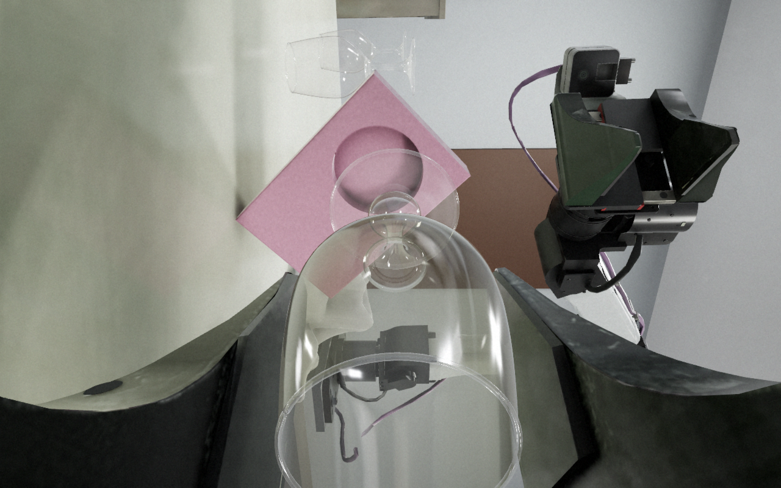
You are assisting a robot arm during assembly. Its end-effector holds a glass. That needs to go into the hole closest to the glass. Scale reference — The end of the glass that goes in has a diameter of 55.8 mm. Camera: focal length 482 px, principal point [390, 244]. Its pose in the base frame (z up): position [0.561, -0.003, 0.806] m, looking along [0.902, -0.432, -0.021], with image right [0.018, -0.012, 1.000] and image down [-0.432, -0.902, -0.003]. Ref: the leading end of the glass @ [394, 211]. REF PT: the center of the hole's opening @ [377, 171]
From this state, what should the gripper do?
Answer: Move the glass 10.4 mm left and 13.0 mm away from the camera. Then guide it straight in.
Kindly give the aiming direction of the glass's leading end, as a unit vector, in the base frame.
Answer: [1.00, 0.02, -0.01]
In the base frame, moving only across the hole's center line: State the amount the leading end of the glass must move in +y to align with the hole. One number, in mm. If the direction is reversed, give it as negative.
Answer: -11.9
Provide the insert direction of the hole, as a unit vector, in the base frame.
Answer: [1.00, 0.00, 0.00]
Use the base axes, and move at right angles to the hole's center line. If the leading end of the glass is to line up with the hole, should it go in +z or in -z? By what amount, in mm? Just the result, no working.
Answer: -z, 11.7 mm
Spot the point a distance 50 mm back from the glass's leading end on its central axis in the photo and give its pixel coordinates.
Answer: [395, 268]
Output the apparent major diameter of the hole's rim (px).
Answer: 92 px
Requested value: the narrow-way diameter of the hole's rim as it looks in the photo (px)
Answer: 88 px
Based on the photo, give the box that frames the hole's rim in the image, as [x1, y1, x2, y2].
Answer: [331, 125, 423, 214]
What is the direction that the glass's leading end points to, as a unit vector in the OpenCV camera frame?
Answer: [0.00, -0.45, 0.89]
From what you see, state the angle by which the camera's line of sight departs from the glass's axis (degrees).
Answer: 23 deg
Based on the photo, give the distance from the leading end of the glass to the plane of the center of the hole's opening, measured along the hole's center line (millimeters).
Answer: 96.7 mm
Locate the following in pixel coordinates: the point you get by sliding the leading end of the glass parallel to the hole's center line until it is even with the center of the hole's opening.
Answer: [396, 152]
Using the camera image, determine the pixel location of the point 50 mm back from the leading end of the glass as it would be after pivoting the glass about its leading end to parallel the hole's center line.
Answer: [392, 266]
